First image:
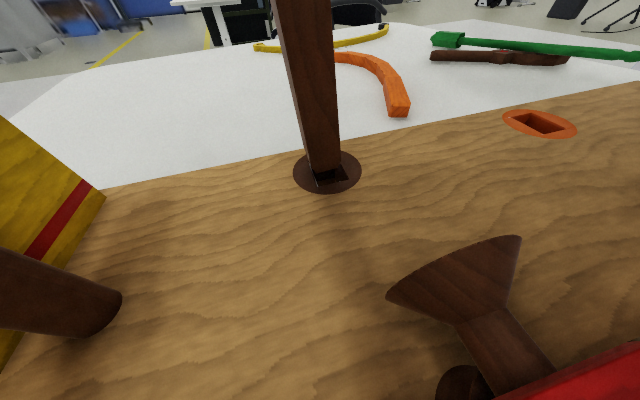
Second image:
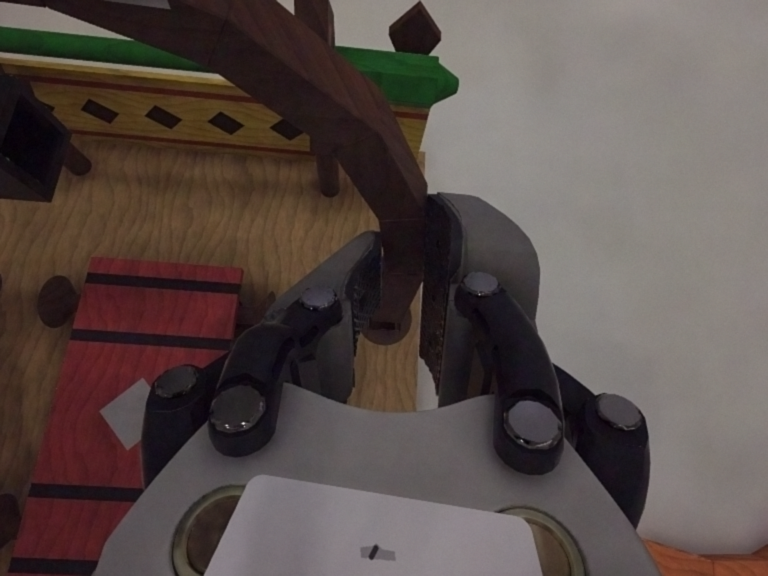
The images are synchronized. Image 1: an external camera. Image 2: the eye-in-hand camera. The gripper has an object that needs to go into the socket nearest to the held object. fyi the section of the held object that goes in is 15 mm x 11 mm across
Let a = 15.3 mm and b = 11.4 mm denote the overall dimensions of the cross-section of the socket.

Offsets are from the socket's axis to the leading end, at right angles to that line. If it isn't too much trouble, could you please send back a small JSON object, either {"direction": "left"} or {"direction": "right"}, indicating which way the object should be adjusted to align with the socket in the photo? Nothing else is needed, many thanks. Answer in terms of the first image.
{"direction": "right"}
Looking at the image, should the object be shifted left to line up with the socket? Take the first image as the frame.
No
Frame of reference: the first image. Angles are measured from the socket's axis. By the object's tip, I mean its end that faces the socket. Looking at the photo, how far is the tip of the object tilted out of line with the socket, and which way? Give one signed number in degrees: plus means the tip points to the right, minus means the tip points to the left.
4°
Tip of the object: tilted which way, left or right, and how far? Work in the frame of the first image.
4° to the right
